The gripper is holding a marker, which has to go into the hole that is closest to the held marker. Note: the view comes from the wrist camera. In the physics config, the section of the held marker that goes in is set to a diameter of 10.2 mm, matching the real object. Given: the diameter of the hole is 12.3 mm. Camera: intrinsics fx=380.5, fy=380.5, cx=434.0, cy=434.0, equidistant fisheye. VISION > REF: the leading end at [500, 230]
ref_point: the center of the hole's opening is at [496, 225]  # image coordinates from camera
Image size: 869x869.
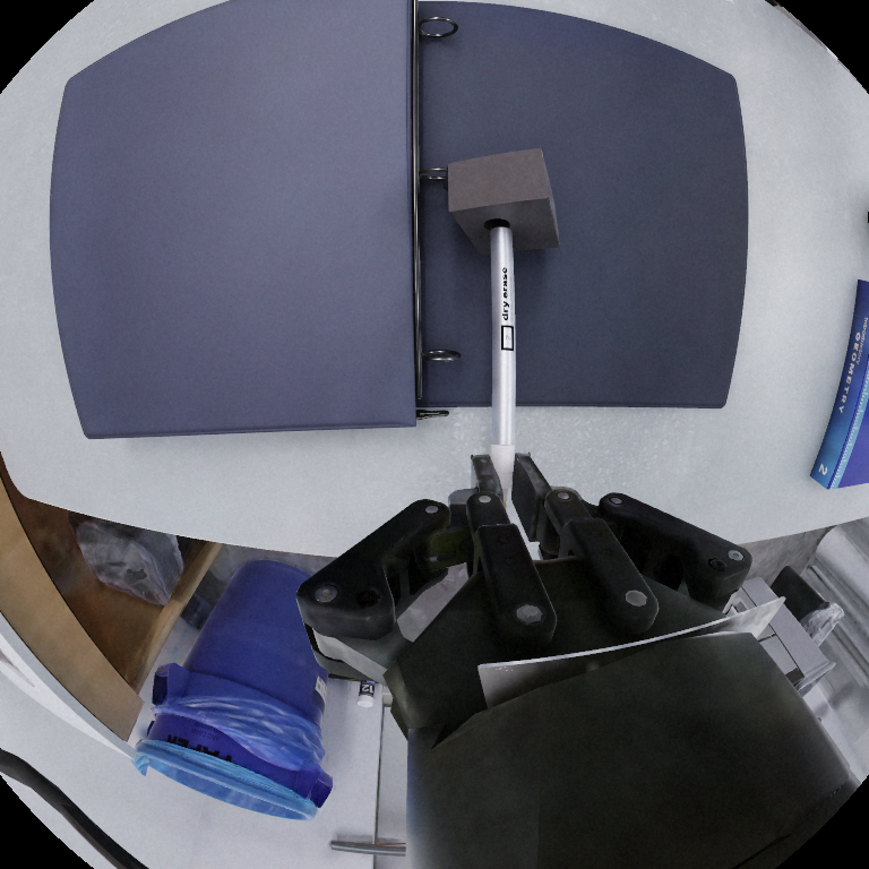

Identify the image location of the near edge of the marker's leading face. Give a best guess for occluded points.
[500, 225]

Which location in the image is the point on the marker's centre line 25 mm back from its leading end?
[502, 278]

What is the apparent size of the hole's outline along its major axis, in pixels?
27

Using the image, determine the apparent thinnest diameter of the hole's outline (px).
13

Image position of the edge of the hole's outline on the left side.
[483, 225]

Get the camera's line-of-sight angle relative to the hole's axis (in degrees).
60

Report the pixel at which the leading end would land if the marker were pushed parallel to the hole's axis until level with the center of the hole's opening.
[500, 229]

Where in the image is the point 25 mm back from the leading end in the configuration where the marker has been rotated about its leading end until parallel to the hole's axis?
[503, 278]

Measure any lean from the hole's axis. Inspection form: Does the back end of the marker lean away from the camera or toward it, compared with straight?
The back end leans 2° away from the camera.

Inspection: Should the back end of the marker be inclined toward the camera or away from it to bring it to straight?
The back end should be inclined 2° toward the camera.

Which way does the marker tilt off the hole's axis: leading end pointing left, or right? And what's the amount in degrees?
1° right

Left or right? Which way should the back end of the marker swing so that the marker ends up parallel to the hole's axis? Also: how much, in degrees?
1° right

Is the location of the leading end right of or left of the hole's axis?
right

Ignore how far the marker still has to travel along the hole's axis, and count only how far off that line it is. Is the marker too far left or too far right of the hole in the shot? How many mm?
Right, 1.8 mm

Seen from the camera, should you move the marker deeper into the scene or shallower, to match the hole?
Shallower

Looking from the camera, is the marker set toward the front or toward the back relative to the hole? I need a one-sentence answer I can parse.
It is set toward the back.
